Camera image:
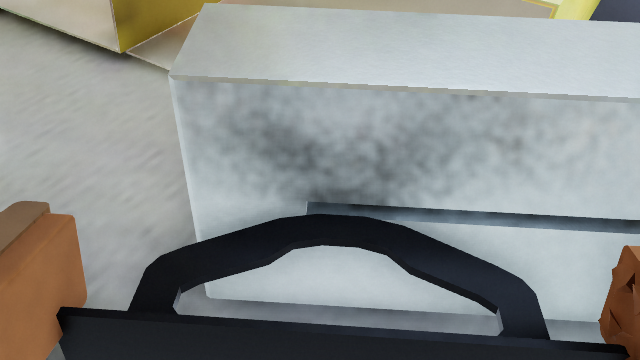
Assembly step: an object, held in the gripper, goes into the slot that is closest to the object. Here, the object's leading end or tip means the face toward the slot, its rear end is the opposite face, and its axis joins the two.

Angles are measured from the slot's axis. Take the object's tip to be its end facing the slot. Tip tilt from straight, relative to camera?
4° away from the camera.

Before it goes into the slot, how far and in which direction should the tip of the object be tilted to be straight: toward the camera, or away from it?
4° toward the camera

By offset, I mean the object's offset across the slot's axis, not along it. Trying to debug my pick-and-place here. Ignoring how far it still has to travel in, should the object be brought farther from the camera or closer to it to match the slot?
Farther

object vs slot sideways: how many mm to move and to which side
20.1 mm, right

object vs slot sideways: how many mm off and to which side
20.1 mm, left

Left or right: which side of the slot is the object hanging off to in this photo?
left
